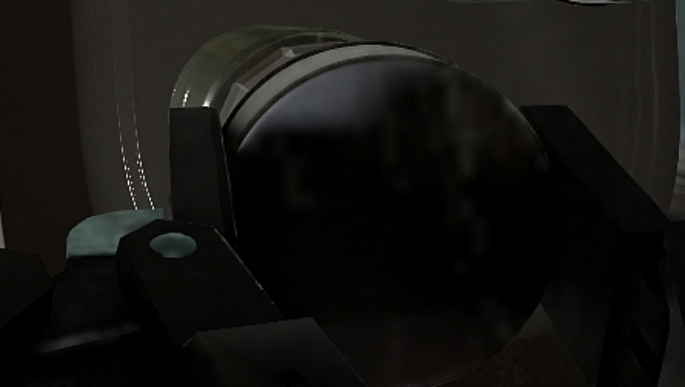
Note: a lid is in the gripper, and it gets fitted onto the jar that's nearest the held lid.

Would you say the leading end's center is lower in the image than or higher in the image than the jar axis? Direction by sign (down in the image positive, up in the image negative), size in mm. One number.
2.4

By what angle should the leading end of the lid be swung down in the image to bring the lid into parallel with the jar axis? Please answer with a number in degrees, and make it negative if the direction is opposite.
3.6

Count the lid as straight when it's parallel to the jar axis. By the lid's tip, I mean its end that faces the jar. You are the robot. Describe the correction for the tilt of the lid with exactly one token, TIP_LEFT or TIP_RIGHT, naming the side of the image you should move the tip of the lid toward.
TIP_LEFT

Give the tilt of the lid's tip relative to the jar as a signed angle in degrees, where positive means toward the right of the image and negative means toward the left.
+2.8°
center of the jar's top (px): (333, 159)
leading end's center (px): (365, 202)
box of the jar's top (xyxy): [216, 43, 446, 274]
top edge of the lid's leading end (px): (369, 39)
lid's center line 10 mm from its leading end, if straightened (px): (384, 215)
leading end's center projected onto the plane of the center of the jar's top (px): (323, 174)
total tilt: 4.5°
